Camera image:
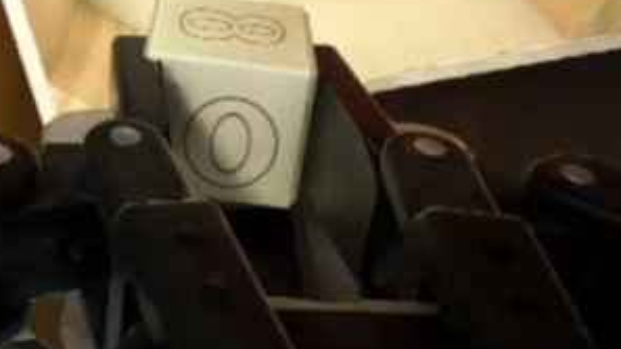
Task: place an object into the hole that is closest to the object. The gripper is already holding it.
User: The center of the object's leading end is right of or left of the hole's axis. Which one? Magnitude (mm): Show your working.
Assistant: Leading end at (214, 157), hole at (215, 255)
Gap along the axis ≈ 23.8 mm
Pushed straight in, it lands at (230, 254)
Its miss has a component of 15.0 px right
Scale that way ≈ 4.76 px/mm
Offset = 15.0 / 4.76 = 3.2 mm
Answer: Right, 3.2 mm
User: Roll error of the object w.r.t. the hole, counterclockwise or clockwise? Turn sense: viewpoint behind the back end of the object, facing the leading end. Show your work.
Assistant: Across its leading end, its midline runs from (139, 147) to (291, 168)
Matched to the hole, that would run from (139, 149) to (291, 166)
So it's rolled about 3° clockwise
Answer: Clockwise
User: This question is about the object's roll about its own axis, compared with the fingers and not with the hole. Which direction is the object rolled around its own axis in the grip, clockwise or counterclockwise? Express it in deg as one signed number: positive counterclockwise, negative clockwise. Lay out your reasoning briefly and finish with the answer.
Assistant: Across its leading end, its midline runs from (139, 147) to (291, 168)
Square in the fingers, that would run from (139, 154) to (289, 161)
So it's rolled about 10° clockwise
Answer: -10
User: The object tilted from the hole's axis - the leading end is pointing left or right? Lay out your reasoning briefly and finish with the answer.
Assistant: Leading end at (214, 157)
20 mm back along its center line: (227, 71)
If it were straight, that would be at (199, 69)
The difference has a component of 26.8 px right
At about 5.23 px/mm, that's 26.8 / 5.23 = 5.1 mm
Its back end leans asin(5.1 / 20) = 15° that way, so its leading end points left
Answer: Left
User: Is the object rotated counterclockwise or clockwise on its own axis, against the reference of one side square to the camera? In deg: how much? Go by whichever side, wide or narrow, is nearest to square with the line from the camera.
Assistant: Counterclockwise, 4 degrees
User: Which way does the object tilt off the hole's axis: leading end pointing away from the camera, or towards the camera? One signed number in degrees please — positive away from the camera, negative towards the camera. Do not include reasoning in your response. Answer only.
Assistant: 4
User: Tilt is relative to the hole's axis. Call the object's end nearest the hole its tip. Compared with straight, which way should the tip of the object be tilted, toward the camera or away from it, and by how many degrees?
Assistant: Toward the camera, 4°
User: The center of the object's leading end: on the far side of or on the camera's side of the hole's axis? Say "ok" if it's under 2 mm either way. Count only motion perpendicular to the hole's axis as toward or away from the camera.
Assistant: ok
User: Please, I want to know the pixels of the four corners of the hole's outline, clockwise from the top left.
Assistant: (140, 219), (289, 203), (307, 298), (132, 313)
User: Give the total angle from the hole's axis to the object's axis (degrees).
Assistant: 15 degrees
